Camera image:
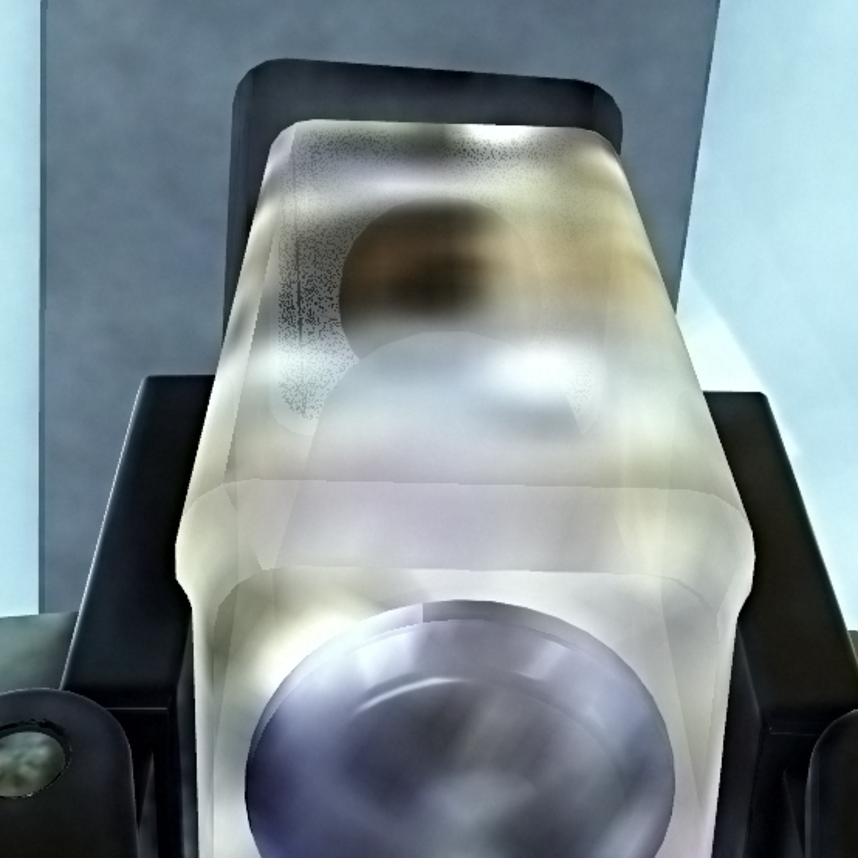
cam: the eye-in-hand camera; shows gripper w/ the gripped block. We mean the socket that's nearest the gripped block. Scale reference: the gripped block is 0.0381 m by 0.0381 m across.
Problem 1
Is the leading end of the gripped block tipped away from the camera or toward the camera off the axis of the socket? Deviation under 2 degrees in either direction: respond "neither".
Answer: neither

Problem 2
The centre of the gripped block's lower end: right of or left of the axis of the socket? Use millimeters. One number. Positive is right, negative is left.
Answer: +2.4

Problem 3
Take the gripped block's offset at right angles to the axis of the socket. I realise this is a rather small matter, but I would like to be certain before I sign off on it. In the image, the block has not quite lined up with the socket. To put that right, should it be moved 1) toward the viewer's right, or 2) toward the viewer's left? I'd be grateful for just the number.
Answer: 2

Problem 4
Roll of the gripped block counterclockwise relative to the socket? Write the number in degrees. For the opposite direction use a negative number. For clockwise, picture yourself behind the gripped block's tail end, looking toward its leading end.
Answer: +2

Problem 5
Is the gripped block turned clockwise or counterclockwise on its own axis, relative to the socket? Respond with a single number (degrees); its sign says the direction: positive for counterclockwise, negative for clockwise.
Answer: +2

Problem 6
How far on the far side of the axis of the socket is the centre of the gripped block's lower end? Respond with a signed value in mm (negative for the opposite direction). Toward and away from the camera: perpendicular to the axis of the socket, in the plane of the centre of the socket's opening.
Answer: +1.8

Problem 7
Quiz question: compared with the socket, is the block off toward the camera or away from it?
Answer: Away from it
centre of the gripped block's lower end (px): (439, 282)
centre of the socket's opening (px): (417, 250)
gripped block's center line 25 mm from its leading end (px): (444, 391)
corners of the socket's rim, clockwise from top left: (234, 54), (629, 83), (585, 430), (219, 407)
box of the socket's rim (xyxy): [219, 54, 629, 430]
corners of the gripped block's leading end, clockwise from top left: (268, 115), (623, 126), (598, 438), (266, 430)
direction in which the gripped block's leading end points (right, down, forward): [-0.02, -0.32, 0.95]
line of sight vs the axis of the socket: 23 degrees
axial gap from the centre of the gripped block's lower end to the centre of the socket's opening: 4.8 mm
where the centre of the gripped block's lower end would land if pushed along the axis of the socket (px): (438, 264)
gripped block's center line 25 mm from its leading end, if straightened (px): (443, 391)
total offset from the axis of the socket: 3.0 mm
